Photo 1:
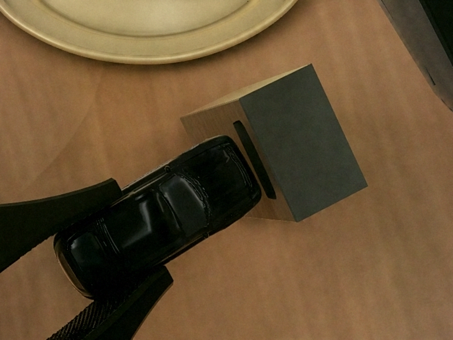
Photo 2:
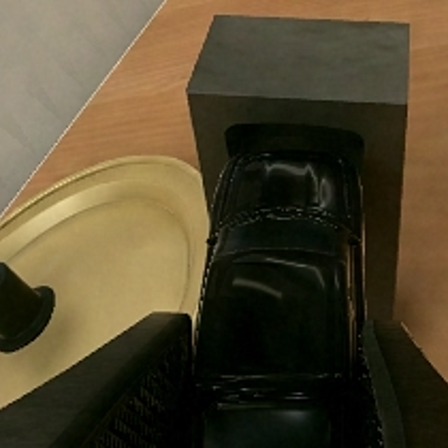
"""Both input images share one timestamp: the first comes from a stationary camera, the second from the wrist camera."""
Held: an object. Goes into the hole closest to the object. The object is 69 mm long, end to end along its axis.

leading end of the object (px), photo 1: (248, 163)
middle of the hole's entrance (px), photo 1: (255, 160)
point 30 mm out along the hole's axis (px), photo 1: (174, 200)
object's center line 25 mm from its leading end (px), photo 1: (182, 202)
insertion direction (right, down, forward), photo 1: [0.87, -0.43, 0.21]
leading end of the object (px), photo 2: (292, 156)
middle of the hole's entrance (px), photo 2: (294, 148)
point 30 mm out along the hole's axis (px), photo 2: (271, 270)
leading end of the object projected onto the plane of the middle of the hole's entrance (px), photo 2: (293, 146)
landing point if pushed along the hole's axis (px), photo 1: (255, 159)
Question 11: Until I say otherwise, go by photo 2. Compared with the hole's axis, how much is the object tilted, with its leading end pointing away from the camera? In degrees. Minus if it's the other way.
-5
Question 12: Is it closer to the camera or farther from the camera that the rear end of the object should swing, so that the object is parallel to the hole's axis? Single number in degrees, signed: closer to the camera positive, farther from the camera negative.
+5
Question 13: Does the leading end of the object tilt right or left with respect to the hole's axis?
left
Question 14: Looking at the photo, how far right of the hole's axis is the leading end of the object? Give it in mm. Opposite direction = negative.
-0.2
